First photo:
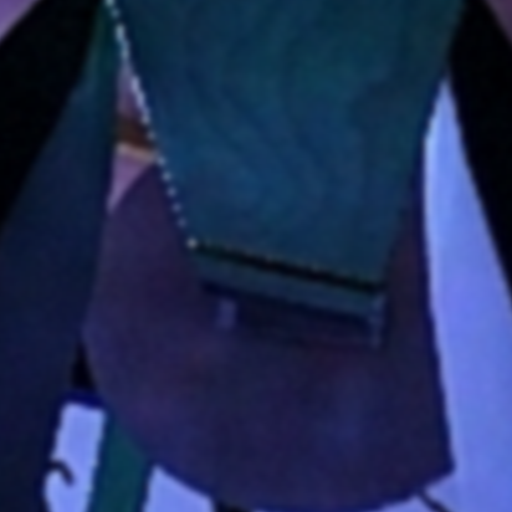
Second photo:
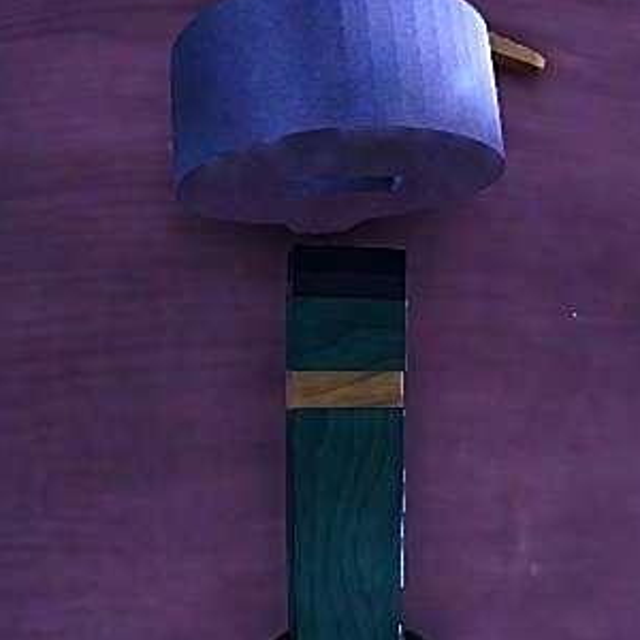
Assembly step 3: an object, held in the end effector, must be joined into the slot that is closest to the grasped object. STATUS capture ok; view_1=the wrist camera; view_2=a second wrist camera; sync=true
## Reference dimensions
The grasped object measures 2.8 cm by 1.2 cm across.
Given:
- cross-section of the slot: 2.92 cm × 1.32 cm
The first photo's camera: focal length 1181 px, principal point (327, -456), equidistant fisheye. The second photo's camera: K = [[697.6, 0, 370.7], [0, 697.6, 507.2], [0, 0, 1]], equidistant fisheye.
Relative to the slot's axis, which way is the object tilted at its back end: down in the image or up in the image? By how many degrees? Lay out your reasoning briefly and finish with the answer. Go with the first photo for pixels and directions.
Leading end at (293, 281)
50 mm back along its center line: (292, 202)
If it were straight, that would be at (255, 204)
The difference has a component of 2.0 px up in the image
At about 7.01 px/mm, that's 2.0 / 7.01 = 0.3 mm
Its back end leans asin(0.3 / 50) = 0° that way
Final answer: 0°
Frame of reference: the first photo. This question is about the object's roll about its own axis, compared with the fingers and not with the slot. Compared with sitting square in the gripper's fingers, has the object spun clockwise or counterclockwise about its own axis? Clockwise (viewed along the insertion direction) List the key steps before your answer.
Across its leading end, its midline runs from (212, 262) to (375, 299)
Square in the fingers, that would run from (210, 276) to (377, 285)
So it's rolled about 10° clockwise
Final answer: Clockwise
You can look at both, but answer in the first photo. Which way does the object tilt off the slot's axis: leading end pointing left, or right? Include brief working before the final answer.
Leading end at (293, 281)
50 mm back along its center line: (292, 202)
If it were straight, that would be at (255, 204)
The difference has a component of 37.3 px right
At about 7.63 px/mm, that's 37.3 / 7.63 = 4.9 mm
Its back end leans asin(4.9 / 50) = 6° that way, so its leading end points left
Final answer: Left
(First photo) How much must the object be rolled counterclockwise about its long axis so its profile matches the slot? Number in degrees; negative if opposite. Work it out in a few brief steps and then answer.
Across its leading end, its midline runs from (212, 262) to (375, 299)
Matched to the slot, that would run from (211, 269) to (377, 292)
So it's rolled about 5° clockwise
Final answer: 5
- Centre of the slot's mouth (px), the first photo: (301, 303)
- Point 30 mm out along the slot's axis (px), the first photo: (283, 268)
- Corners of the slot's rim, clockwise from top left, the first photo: (228, 260), (387, 278), (378, 346), (216, 326)
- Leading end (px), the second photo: (345, 249)
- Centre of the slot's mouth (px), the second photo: (340, 185)
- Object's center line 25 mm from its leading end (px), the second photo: (344, 349)
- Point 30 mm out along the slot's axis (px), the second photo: (351, 301)
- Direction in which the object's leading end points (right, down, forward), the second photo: [0.01, -0.98, -0.19]
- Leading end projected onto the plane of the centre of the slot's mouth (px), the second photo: (340, 186)
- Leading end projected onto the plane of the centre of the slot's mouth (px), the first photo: (303, 300)
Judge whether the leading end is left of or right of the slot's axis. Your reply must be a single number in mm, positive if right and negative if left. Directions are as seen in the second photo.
-0.2
